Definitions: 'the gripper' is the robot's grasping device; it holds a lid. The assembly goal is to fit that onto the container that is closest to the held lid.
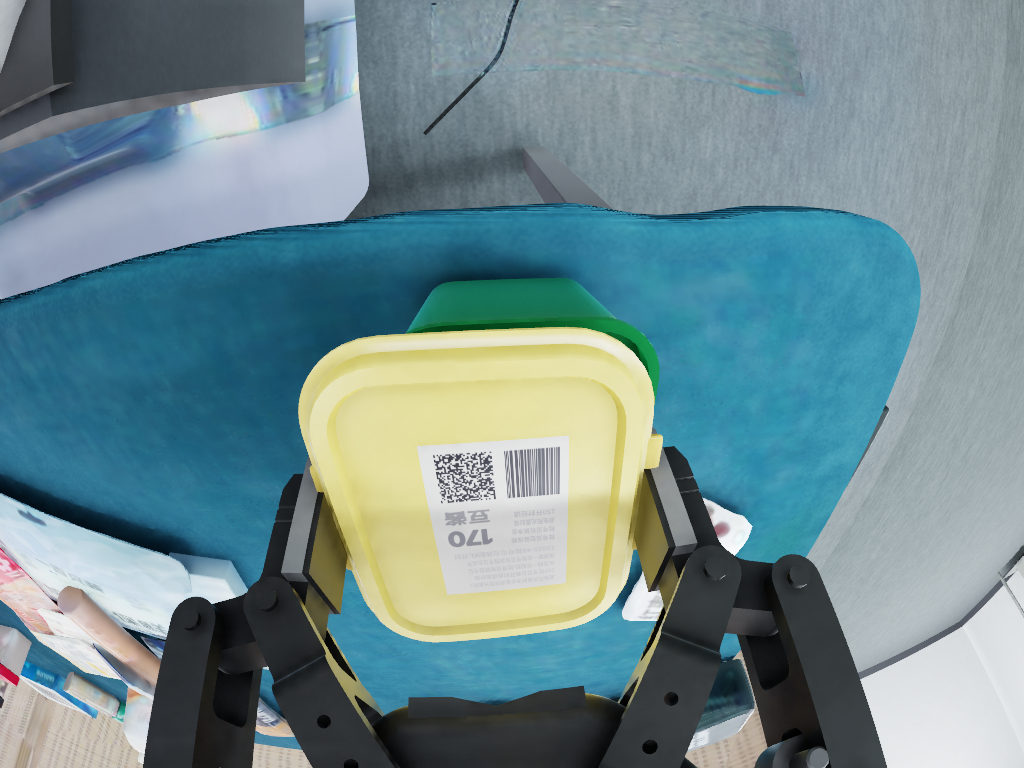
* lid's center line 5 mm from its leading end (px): [489, 533]
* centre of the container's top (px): [523, 467]
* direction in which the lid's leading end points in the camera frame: [-0.07, -0.46, 0.89]
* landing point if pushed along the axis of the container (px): [485, 453]
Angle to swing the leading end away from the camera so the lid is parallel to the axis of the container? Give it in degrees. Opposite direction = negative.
-7
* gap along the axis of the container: 24 mm
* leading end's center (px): [488, 519]
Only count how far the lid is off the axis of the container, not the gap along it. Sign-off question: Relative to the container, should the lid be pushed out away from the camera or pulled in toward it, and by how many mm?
Out away from the camera, 7 mm
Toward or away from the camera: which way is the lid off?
Toward the camera
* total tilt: 7°
